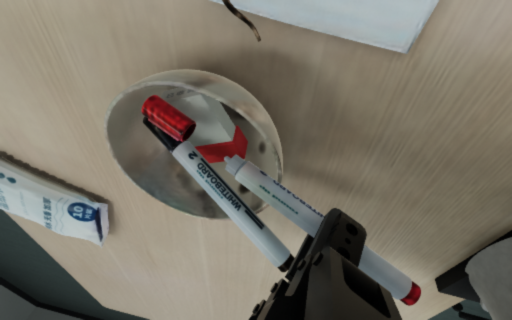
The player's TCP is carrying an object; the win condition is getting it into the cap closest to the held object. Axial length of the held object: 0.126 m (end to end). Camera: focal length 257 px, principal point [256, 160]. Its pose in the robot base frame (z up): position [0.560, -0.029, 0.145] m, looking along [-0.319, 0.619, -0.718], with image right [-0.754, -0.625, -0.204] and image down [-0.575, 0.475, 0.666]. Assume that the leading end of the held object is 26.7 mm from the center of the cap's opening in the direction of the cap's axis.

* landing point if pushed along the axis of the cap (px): [188, 132]

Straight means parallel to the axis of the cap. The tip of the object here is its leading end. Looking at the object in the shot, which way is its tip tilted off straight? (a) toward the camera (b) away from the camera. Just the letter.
b

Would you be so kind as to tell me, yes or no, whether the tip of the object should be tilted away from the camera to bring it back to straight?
No
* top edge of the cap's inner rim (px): [195, 123]
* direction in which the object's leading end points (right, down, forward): [-0.80, -0.58, 0.17]

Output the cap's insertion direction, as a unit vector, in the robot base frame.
[0.93, 0.27, -0.24]
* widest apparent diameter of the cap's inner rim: 21 px
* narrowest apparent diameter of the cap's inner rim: 7 px
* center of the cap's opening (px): [189, 132]
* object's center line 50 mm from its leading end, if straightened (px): [293, 204]
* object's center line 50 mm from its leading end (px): [292, 207]
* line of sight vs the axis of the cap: 72°
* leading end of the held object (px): [224, 157]
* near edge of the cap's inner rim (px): [186, 130]
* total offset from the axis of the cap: 0.7 mm
